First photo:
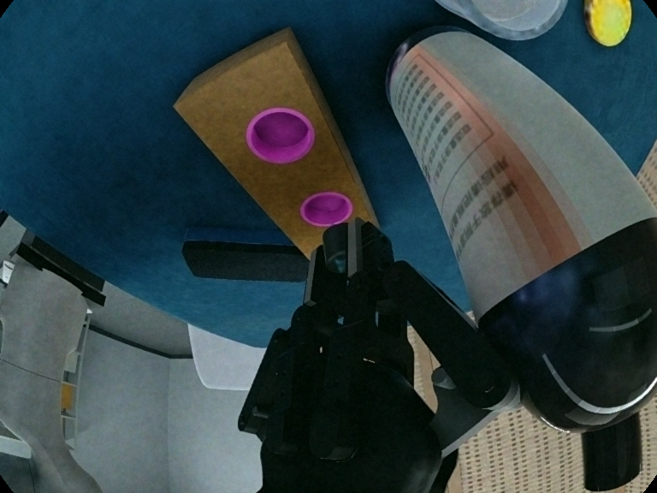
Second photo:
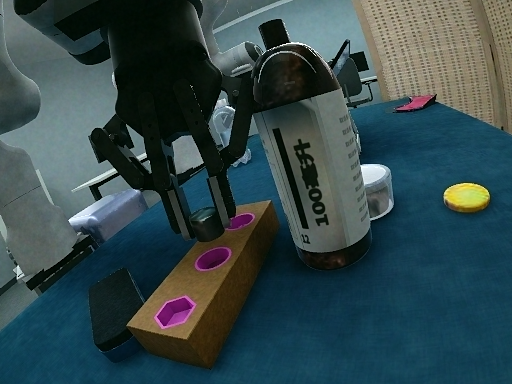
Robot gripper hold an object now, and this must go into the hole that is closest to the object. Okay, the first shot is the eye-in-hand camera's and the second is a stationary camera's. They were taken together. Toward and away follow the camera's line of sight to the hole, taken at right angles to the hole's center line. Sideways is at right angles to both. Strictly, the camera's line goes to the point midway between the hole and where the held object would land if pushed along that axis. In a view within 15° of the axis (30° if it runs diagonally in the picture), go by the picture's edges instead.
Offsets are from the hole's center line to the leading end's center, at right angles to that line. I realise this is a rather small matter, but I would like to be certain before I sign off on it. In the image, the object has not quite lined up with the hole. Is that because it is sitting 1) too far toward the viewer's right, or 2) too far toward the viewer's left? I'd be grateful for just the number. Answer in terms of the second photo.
1

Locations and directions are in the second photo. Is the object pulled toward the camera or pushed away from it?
pulled
